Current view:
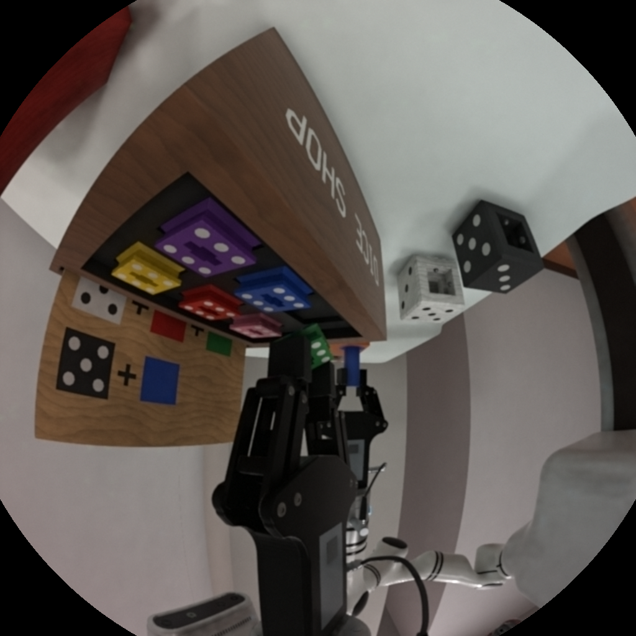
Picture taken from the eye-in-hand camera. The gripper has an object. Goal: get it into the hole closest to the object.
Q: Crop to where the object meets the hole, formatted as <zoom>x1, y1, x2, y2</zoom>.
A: <zoom>210, 220, 380, 390</zoom>
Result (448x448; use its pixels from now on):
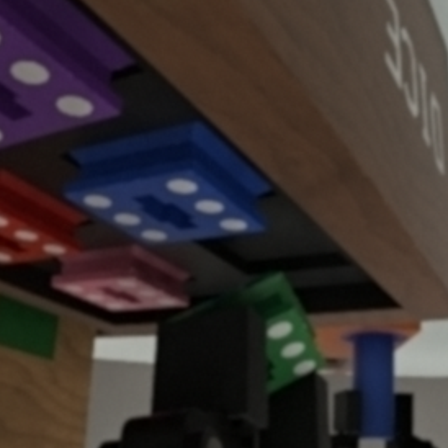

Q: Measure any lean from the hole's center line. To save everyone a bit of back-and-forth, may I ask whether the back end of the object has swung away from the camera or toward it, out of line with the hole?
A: Toward

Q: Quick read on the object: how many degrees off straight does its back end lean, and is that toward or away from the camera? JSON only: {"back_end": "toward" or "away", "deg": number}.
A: {"back_end": "toward", "deg": 23}

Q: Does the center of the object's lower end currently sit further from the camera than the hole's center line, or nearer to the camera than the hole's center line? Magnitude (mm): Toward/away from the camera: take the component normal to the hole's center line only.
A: nearer, 8 mm

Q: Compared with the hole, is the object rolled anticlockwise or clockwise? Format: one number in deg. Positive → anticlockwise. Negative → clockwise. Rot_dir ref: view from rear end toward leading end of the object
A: -9

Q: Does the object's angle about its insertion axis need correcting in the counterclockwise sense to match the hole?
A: Yes.

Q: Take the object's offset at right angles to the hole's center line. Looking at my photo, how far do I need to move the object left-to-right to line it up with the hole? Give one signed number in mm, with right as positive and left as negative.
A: +7 mm

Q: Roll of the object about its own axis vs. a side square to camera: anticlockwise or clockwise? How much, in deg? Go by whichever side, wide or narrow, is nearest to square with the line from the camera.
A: anticlockwise, 10°

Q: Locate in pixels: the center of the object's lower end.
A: (238, 323)

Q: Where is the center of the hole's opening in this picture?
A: (274, 252)

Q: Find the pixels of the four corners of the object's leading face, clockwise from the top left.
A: (158, 320), (274, 265), (309, 326), (208, 372)

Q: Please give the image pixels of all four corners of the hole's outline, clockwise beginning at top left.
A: (186, 238), (309, 223), (354, 265), (246, 275)

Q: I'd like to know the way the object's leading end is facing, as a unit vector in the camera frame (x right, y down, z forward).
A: [-0.31, -0.72, 0.62]

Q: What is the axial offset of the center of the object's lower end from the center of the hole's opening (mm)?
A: 18 mm

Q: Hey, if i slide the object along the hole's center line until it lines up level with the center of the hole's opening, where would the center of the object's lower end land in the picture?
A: (244, 238)
